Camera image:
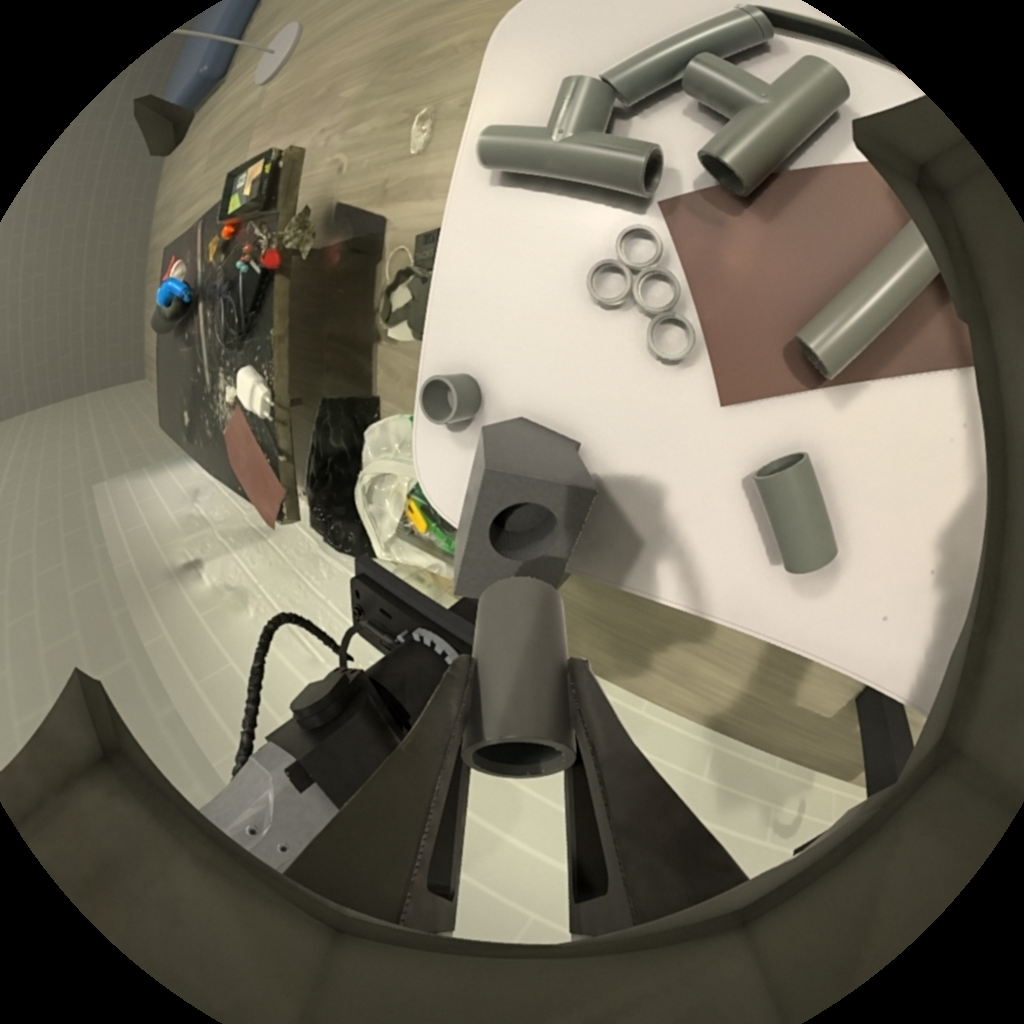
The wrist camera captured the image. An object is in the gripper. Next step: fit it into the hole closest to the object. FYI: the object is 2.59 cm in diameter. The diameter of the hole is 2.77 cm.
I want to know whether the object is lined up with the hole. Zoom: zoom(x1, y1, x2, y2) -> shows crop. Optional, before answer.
zoom(360, 390, 780, 810)
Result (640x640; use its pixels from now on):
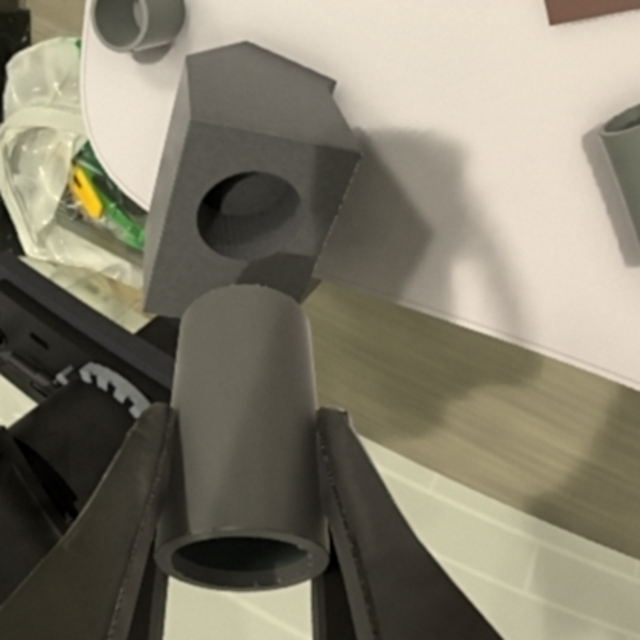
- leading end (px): (245, 330)
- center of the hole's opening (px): (250, 217)
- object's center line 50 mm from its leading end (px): (241, 563)
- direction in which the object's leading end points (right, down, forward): [0.02, -0.54, 0.84]
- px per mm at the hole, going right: 3.9
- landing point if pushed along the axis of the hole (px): (227, 215)
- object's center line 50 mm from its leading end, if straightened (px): (281, 561)
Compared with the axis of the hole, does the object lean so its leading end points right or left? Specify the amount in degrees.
right, 7°
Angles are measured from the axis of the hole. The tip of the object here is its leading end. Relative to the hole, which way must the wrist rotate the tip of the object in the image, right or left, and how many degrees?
Left, 7 degrees
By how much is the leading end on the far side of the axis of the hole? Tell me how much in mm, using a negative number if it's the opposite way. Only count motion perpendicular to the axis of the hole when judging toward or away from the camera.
-2
